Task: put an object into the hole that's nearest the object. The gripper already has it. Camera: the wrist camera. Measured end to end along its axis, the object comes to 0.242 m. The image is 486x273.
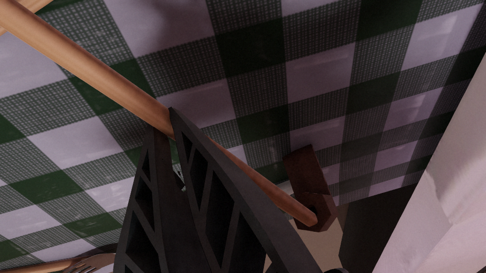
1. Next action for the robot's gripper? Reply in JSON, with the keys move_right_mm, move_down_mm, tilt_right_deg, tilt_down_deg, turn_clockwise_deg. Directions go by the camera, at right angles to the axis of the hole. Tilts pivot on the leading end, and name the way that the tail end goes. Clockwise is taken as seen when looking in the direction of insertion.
{"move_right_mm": -3.7, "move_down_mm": -4.0, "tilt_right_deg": 7, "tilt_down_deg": 15, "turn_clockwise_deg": 0}
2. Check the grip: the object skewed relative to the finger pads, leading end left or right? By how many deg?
0°
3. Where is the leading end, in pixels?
(311, 220)
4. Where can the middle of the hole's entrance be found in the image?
(309, 211)
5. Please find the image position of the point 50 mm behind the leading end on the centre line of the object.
(268, 190)
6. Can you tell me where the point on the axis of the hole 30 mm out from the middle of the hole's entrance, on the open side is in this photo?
(293, 212)
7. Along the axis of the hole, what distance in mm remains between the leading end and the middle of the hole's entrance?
Unclear from nearly end-on: roughly 0 to 24 mm. A side view would help.
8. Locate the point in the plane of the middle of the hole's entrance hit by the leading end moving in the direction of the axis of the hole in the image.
(317, 219)
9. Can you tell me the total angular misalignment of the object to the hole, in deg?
17°
